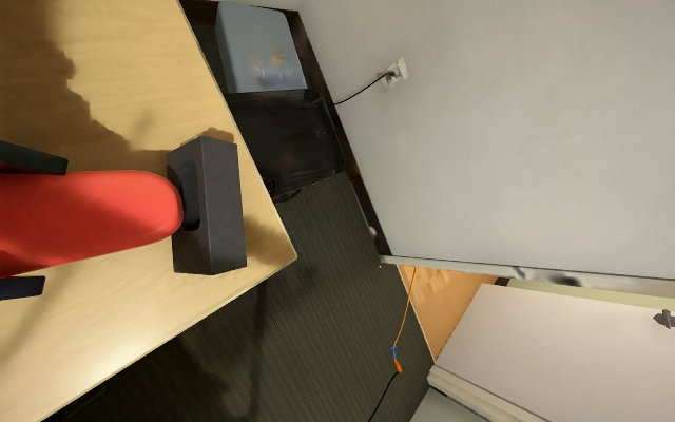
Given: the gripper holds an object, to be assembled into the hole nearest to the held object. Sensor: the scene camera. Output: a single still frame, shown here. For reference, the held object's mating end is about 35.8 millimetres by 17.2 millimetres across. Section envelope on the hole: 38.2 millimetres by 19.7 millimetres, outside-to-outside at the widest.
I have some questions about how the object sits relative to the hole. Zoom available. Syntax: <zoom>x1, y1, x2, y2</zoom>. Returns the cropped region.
<zoom>0, 40, 330, 370</zoom>
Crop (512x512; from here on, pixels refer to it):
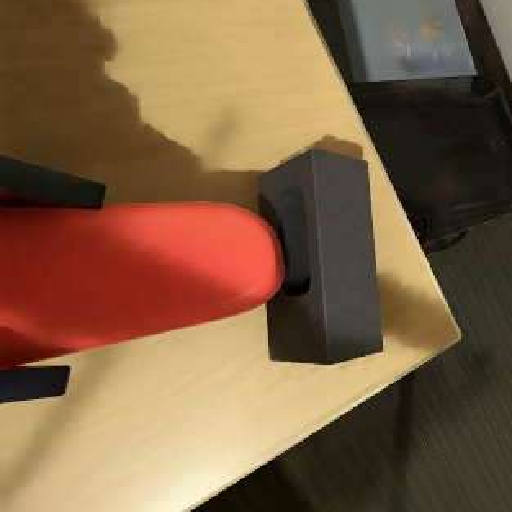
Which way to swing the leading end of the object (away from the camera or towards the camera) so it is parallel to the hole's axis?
Away
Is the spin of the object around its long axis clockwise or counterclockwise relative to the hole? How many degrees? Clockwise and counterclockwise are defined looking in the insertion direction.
Counterclockwise, 3 degrees
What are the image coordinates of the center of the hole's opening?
[292, 241]
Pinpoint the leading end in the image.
[279, 253]
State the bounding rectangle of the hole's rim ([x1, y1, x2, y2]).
[276, 185, 310, 296]
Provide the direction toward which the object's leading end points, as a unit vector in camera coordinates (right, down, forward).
[0.88, -0.17, 0.44]
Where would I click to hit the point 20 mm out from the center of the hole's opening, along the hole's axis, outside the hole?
[220, 238]
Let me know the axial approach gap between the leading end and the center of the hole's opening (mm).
4.6 mm
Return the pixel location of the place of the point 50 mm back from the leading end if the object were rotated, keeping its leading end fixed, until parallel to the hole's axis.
[17, 250]
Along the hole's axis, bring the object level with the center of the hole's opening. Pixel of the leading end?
[294, 253]
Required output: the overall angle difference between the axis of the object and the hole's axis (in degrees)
34 degrees
